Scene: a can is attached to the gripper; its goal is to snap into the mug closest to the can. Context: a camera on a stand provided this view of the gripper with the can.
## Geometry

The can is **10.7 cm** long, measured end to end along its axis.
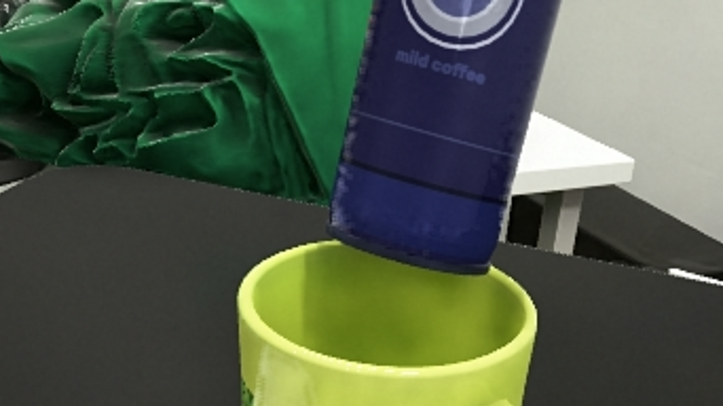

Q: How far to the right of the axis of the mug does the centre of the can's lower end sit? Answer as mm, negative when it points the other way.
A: 3.6
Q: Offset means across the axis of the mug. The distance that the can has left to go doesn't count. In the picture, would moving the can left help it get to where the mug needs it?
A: Yes
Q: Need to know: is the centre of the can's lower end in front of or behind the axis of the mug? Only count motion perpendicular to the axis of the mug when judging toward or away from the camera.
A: behind
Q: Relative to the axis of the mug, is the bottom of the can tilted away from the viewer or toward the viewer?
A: toward
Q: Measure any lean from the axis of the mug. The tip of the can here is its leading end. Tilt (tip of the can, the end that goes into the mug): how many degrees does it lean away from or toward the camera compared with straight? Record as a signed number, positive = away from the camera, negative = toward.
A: -15°
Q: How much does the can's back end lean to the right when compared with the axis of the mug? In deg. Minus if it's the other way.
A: 9
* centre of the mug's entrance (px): (392, 296)
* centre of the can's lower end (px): (407, 250)
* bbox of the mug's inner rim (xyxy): [251, 241, 525, 365]
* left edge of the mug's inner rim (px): (251, 283)
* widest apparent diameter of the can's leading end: 169 px
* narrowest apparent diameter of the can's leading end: 25 px
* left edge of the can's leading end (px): (324, 229)
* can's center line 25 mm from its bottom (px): (428, 167)
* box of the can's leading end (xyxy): [324, 227, 488, 275]
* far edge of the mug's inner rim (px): (397, 242)
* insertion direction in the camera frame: [-0.14, 0.85, 0.51]
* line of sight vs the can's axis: 82 deg
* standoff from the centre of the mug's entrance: 8.6 mm
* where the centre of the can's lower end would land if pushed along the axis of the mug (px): (405, 277)
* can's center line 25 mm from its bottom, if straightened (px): (414, 169)
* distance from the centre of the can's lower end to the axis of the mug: 14.2 mm
